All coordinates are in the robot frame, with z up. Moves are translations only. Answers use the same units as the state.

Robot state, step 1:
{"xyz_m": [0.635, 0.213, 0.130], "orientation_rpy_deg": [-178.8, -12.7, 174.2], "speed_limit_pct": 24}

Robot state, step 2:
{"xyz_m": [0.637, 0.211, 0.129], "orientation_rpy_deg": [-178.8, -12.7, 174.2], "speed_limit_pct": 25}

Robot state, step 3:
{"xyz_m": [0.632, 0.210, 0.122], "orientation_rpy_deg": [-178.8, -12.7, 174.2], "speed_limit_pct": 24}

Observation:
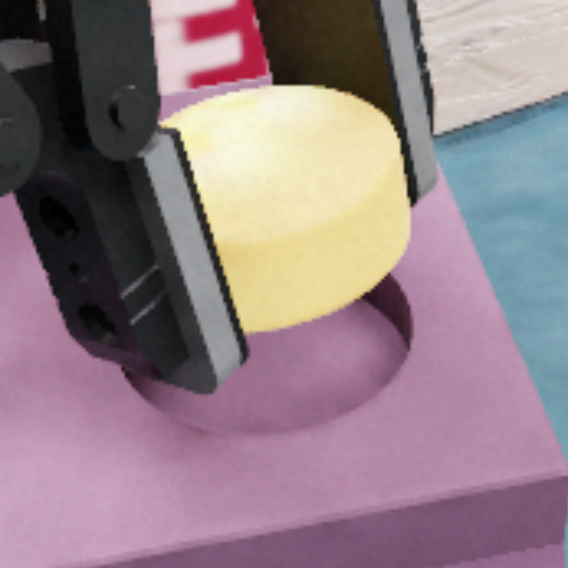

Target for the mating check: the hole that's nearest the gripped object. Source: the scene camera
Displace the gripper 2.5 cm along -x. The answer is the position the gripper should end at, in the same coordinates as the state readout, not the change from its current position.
[0.607, 0.210, 0.122]

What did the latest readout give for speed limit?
24%

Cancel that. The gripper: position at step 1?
[0.635, 0.213, 0.130]
